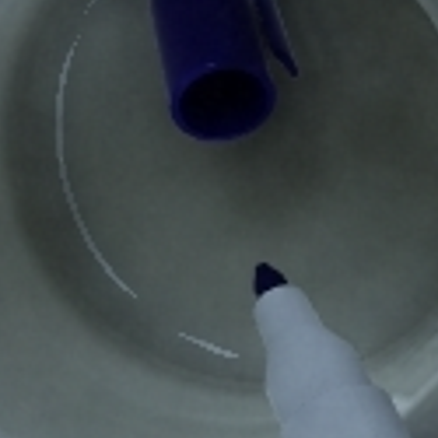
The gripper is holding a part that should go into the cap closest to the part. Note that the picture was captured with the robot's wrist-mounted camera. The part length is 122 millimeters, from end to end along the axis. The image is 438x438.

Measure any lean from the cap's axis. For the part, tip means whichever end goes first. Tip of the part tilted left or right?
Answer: Left
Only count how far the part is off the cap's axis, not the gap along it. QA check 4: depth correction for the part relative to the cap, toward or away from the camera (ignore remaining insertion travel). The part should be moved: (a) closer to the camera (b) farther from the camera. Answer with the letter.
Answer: b
